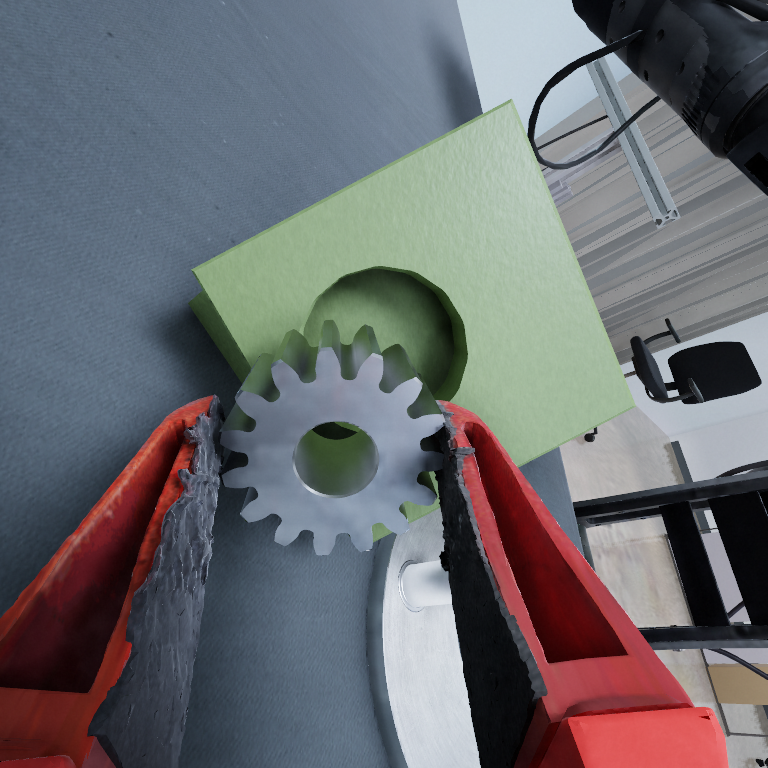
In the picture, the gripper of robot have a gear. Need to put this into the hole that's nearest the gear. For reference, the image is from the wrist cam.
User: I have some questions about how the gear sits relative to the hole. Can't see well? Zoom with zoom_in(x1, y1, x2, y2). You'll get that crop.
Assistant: zoom_in(160, 230, 550, 620)
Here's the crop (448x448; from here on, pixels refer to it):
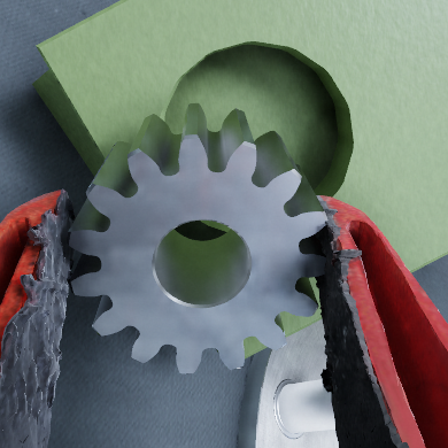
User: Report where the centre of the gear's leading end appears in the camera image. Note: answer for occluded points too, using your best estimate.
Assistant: [202, 206]
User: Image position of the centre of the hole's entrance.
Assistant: [256, 142]
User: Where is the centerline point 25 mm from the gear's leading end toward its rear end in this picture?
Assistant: [202, 263]
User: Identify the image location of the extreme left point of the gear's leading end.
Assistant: [95, 208]
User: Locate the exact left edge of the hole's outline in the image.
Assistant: [157, 143]
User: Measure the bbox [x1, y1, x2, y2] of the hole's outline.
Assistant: [158, 41, 353, 236]
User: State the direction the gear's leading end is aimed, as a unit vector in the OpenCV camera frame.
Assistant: [-0.09, -0.32, 0.94]
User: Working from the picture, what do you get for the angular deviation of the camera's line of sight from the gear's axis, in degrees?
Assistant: 22°
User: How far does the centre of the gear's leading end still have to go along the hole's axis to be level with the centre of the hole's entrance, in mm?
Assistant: Unclear from nearly end-on: about 5 to 18 mm. A look from the side would help.
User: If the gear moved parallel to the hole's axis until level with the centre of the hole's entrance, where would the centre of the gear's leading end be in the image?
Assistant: [203, 193]
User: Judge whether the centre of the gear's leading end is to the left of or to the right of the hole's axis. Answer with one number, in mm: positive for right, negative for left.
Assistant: -12.0
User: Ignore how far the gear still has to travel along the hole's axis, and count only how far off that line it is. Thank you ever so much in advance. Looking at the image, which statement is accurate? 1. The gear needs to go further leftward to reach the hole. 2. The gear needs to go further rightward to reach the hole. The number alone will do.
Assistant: 2
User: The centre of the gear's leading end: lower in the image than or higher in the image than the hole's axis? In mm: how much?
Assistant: Lower, 11.3 mm
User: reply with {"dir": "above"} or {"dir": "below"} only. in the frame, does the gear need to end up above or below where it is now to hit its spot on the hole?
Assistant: {"dir": "above"}
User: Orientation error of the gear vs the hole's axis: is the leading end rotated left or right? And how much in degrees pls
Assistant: Left, 1°
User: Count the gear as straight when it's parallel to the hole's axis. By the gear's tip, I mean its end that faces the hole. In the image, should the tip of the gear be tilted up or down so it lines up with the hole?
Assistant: down
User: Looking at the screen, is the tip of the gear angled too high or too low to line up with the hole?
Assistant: Too high
